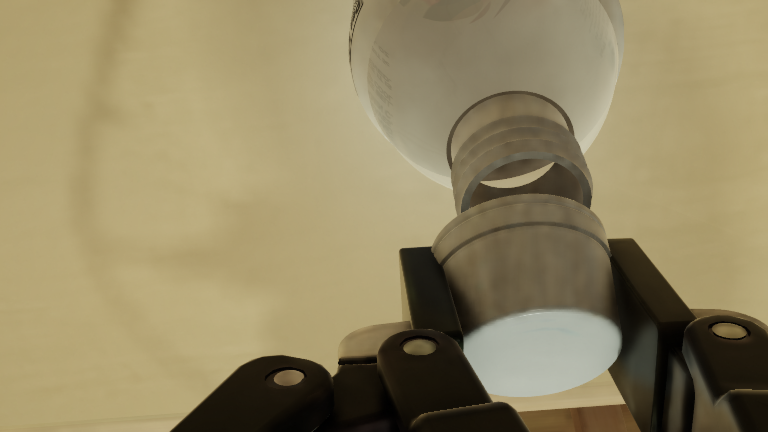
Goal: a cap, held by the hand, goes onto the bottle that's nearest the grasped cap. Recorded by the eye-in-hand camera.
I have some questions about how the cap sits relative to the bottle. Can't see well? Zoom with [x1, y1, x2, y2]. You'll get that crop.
[370, 92, 710, 432]
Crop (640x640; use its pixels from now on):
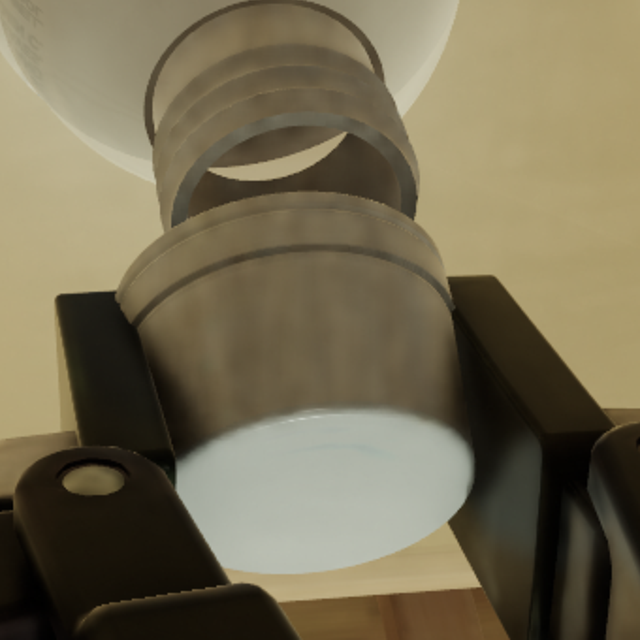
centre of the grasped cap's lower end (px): [277, 297]
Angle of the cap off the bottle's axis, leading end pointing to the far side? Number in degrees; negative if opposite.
-13
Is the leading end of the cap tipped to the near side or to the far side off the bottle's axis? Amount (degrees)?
near side, 13°
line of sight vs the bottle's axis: 38°
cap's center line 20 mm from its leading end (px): [309, 470]
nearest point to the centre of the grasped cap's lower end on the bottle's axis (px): [306, 262]
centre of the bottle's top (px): [293, 215]
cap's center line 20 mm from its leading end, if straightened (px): [310, 438]
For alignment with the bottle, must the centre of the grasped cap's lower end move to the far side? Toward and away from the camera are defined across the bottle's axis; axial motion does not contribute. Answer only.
no
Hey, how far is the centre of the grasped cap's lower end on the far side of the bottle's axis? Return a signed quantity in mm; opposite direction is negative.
3.5
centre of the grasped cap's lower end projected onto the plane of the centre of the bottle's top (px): [265, 249]
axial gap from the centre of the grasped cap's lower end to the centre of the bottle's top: 7.7 mm
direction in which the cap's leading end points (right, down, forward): [-0.05, -0.77, 0.63]
